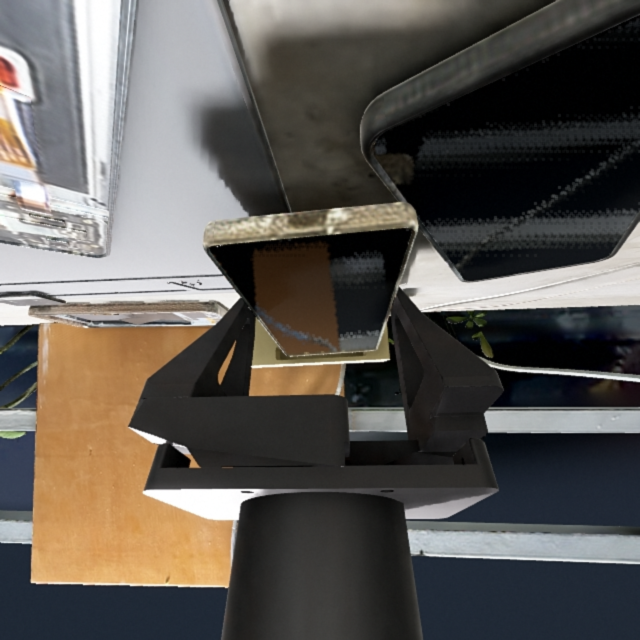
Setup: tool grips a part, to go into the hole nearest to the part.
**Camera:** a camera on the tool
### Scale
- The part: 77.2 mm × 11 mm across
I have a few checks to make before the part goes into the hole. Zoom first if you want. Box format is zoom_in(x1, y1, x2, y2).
zoom_in(210, 170, 460, 420)
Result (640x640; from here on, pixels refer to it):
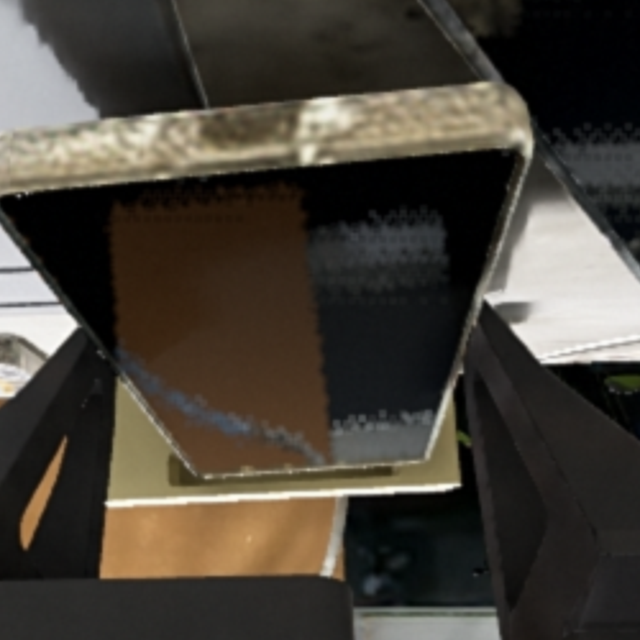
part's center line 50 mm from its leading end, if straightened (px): (311, 439)
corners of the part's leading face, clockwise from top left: (200, 448), (420, 432), (424, 463), (200, 479)
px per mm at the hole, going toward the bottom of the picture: 3.0
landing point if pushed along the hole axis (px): (310, 458)
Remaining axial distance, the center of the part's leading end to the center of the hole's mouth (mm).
Unclear when looking along the axis: probably 0 to 23 mm. A side view would help.
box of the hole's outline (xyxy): [167, 439, 401, 487]
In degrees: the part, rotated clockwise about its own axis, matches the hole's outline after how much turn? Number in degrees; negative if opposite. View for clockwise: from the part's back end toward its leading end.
1
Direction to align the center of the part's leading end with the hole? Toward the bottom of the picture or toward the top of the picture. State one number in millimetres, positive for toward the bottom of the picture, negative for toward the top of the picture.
1.8
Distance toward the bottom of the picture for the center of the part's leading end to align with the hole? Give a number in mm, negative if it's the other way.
1.8
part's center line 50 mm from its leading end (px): (301, 408)
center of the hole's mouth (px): (283, 463)
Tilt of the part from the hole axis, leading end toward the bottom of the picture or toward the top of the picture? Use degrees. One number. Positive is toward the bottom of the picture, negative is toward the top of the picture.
10
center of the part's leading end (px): (310, 456)
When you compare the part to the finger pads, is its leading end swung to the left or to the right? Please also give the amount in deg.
right, 2°
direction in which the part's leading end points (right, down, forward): [0.08, 0.34, 0.94]
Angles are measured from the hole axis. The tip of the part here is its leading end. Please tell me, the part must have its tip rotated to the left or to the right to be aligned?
To the left.
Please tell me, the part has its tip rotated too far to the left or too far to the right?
Too far to the right.
